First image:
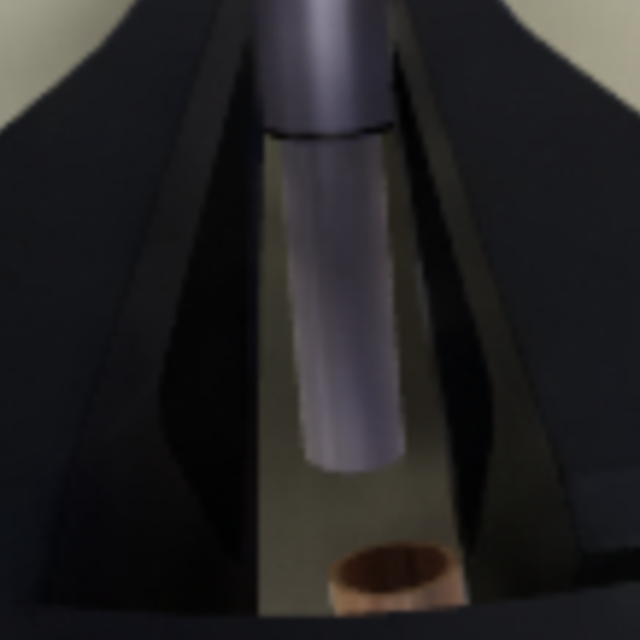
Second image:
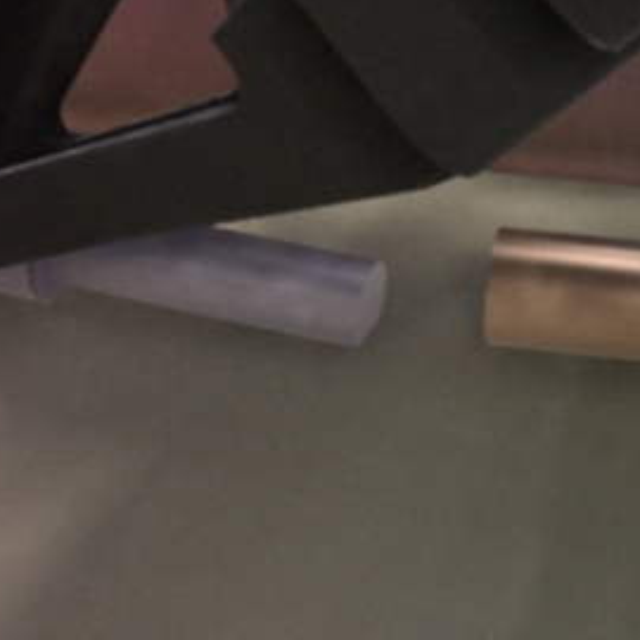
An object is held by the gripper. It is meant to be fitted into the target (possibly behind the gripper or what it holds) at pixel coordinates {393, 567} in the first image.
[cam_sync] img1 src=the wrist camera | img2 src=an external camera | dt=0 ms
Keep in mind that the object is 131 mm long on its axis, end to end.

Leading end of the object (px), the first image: (354, 451)
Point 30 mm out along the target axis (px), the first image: (350, 322)
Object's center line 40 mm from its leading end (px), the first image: (326, 100)
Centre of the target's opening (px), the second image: (494, 284)
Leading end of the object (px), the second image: (370, 304)
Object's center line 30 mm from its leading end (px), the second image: (128, 254)
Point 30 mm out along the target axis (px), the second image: (240, 257)
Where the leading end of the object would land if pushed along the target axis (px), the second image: (490, 317)
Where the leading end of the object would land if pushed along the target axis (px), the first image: (373, 557)
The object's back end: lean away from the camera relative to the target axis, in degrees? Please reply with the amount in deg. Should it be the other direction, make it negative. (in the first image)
-4
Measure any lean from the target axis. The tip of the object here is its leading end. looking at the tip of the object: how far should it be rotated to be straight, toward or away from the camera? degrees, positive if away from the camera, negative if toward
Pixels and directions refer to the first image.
-4°
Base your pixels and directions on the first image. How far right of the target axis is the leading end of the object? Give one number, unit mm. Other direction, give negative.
-1.7
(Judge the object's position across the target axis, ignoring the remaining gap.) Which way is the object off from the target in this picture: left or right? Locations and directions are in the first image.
left
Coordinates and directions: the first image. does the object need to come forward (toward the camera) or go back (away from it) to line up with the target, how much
forward, 3.2 mm
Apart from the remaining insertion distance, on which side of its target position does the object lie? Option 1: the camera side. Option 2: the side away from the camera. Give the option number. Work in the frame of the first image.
2
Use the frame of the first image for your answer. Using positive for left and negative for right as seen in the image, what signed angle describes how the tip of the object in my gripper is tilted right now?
4°
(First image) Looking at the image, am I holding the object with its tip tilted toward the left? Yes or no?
Yes
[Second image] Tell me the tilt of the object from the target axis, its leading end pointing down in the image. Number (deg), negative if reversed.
5
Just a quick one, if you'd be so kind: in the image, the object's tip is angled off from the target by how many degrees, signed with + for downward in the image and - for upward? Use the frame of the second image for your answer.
+5°
